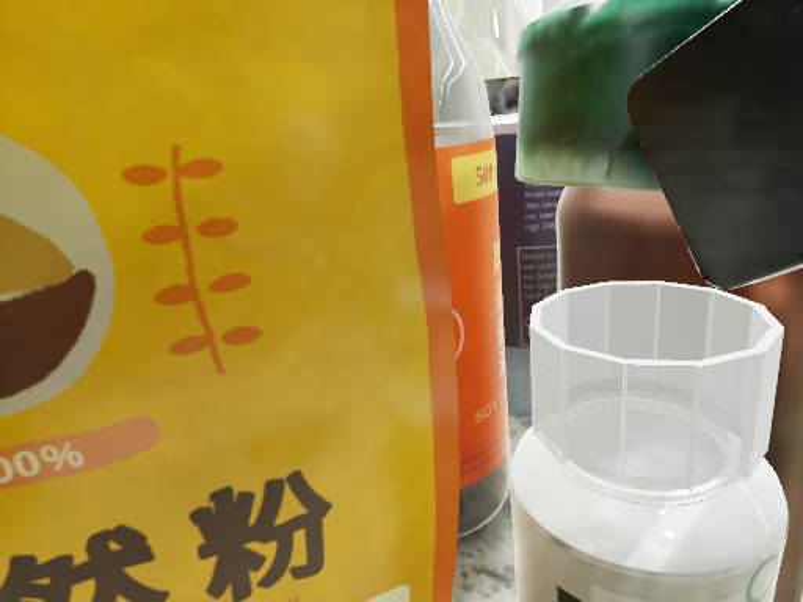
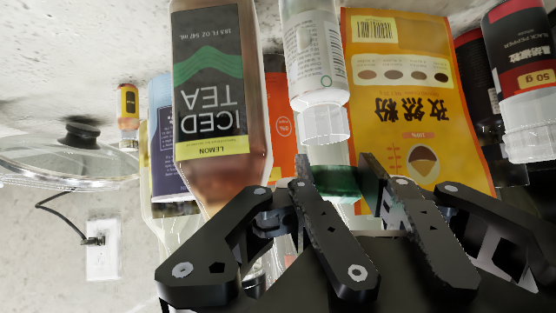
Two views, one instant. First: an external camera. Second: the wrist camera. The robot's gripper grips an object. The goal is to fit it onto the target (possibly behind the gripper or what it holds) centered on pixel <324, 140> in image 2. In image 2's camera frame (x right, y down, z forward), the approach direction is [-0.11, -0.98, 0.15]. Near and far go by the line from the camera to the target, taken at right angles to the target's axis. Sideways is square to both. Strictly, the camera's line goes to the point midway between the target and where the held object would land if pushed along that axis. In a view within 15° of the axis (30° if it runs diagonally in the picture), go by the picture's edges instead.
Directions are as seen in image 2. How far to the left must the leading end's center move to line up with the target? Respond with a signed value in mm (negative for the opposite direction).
0
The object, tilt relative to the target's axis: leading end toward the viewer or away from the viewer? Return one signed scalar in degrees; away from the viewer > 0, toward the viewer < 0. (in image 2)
1
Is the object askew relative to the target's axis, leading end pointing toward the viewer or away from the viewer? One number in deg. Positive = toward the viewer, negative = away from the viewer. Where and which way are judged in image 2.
-1
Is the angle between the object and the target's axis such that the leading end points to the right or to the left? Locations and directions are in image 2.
Right
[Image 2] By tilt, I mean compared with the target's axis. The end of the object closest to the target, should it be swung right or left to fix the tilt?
It should be swung left.
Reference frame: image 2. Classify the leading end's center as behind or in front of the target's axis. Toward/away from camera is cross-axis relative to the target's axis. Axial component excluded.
In front
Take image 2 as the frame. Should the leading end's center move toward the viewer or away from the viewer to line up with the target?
Away
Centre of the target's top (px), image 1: [646, 315]
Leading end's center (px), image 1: [663, 184]
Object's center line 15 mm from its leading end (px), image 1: [677, 64]
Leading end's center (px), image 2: [328, 168]
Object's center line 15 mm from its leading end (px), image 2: [329, 191]
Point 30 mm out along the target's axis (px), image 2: [330, 184]
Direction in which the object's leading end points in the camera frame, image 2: [0.01, -0.99, 0.15]
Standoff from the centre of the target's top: 19 mm
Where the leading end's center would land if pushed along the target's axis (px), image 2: [325, 139]
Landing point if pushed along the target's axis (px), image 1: [656, 318]
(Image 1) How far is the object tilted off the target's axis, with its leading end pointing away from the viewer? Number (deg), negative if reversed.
-6
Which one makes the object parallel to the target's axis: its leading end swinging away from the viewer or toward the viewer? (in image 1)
Away
